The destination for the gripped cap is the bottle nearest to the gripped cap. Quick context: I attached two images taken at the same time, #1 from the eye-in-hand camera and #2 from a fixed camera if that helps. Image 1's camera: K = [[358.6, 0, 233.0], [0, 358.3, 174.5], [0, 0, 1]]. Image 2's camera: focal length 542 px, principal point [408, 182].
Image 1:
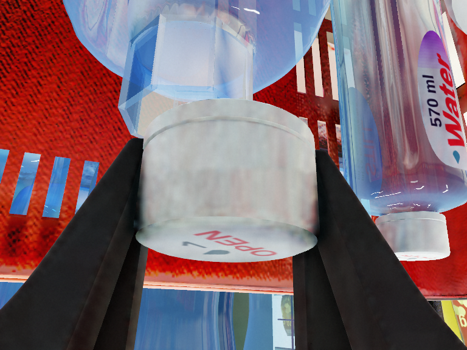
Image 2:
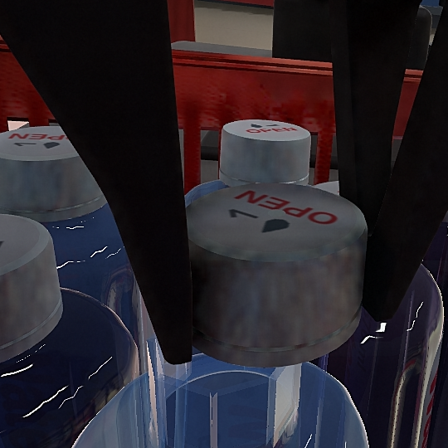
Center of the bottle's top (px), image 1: [187, 124]
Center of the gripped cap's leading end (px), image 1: [229, 146]
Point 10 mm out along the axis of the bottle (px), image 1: [184, 170]
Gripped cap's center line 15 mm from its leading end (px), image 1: [227, 221]
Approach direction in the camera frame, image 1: [0.02, -0.92, 0.39]
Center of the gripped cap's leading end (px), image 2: [273, 309]
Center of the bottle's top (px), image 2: [226, 340]
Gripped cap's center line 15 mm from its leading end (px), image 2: [275, 237]
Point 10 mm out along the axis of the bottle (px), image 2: [226, 293]
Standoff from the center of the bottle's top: 0.47 cm
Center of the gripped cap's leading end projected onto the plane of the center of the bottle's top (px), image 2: [272, 330]
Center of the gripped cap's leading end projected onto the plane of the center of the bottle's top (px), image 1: [229, 125]
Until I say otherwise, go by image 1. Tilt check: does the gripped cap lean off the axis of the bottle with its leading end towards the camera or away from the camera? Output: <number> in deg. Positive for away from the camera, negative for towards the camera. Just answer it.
1
